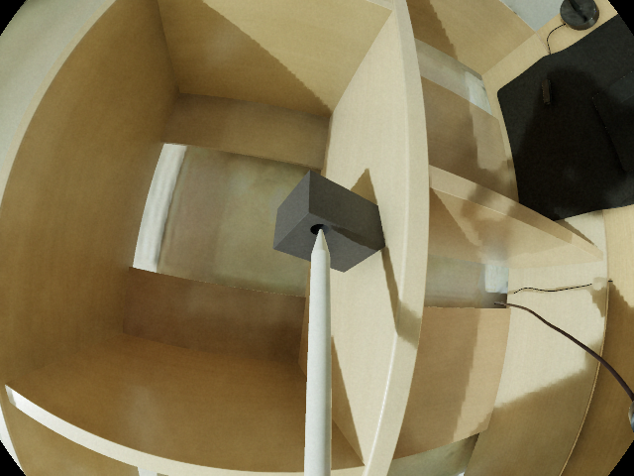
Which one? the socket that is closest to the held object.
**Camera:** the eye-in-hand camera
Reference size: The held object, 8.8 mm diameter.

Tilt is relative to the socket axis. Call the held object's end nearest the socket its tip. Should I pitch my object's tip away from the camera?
No.

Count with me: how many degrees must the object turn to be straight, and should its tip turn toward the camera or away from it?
7 degrees, toward the camera.

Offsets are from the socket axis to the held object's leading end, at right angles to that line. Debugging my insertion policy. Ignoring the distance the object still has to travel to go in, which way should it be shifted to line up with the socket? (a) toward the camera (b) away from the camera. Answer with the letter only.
b
